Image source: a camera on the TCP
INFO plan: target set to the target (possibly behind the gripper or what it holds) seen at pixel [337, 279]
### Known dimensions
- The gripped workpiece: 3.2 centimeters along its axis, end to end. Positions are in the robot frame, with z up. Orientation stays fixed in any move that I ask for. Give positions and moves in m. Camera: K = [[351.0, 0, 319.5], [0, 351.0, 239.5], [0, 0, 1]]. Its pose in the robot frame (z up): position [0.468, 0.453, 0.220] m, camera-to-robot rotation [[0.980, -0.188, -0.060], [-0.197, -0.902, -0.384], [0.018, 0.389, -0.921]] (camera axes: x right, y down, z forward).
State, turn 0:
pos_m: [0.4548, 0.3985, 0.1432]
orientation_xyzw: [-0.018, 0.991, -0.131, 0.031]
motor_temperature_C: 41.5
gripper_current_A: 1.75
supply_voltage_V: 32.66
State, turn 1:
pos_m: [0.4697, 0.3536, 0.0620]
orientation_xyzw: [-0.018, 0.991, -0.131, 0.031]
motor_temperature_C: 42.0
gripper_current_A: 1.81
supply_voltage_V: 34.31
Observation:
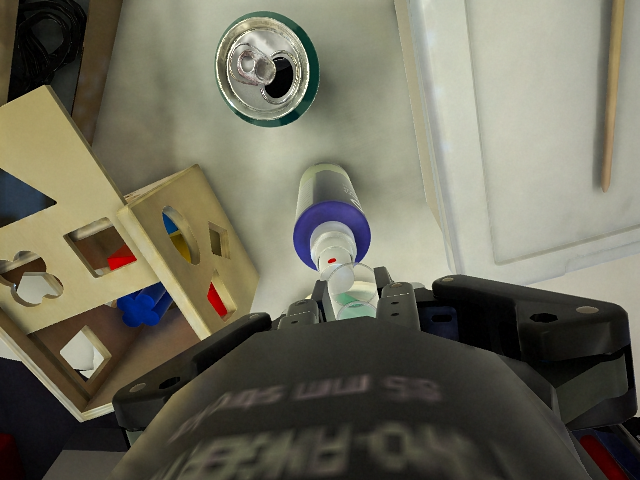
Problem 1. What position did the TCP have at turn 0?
[0.4548, 0.3985, 0.1432]
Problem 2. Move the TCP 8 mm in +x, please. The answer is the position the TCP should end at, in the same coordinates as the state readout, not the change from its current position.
[0.4777, 0.3536, 0.0620]
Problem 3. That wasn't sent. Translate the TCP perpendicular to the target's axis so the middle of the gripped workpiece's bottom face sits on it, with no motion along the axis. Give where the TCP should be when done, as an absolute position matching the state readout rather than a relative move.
[0.4625, 0.3579, 0.0620]
